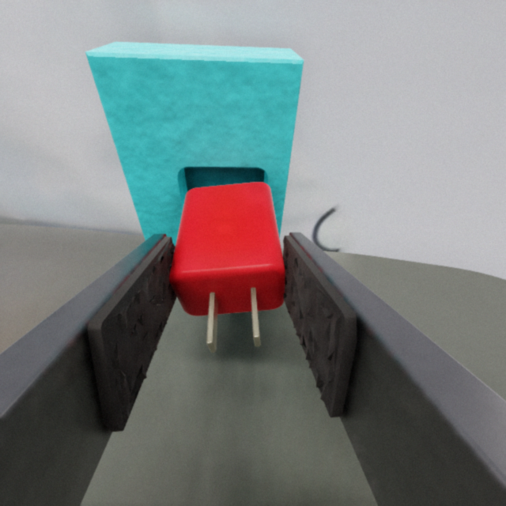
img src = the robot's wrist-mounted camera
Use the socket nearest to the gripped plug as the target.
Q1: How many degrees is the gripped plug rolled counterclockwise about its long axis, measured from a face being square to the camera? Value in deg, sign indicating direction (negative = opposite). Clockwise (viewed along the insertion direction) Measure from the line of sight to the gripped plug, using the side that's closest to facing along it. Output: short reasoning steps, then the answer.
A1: Across its leading end, its midline runs from (191, 211) to (270, 203)
Square to the camera, that would run from (190, 206) to (270, 208)
So it's rolled about 8° counterclockwise
Answer: 8

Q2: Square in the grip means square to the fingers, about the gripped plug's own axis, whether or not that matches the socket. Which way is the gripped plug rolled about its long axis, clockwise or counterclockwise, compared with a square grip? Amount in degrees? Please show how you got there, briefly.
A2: Across its leading end, its midline runs from (191, 211) to (270, 203)
Square in the fingers, that would run from (190, 207) to (270, 207)
So it's rolled about 7° counterclockwise
Answer: counterclockwise, 7°

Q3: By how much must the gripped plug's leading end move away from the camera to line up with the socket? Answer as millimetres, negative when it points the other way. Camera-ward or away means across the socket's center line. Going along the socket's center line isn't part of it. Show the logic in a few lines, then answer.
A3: Leading end at (230, 207), socket at (224, 196)
Gap along the axis ≈ 4.1 mm
Pushed straight in, it lands at (231, 202)
Its miss has a component of 5.7 px away from the camera
Scale that way ≈ 1.91 px/mm
Offset = 5.7 / 1.91 = 3.0 mm
Answer: -3.0

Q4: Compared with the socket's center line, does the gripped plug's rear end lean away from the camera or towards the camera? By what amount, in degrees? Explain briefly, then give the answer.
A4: If it were straight, the gripped plug would be seen about 34° from end-on
It's seen about 37° from end-on
Its rear end leans 37 - 34 = 3° away from the camera, so its leading end points towards the camera
Answer: away, 3°

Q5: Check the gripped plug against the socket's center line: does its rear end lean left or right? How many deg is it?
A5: right, 1°

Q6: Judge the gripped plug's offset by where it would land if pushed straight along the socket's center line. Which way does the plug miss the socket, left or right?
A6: right

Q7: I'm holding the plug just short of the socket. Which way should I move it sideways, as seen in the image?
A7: Left.

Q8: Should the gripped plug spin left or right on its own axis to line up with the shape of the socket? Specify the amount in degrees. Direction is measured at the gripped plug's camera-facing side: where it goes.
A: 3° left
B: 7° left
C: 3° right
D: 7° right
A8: D

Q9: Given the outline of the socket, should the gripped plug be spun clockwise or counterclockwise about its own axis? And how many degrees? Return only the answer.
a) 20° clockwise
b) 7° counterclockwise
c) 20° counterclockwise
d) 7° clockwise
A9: d

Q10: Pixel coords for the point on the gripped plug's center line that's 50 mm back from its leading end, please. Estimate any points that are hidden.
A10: (230, 304)

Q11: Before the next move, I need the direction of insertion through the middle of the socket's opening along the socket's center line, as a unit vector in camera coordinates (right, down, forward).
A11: [-0.05, -0.69, 0.73]

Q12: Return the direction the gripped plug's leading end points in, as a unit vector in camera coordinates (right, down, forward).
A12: [-0.05, -0.73, 0.68]

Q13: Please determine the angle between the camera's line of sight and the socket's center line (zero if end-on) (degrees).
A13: 32°

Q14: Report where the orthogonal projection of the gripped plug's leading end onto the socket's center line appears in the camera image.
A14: (223, 201)
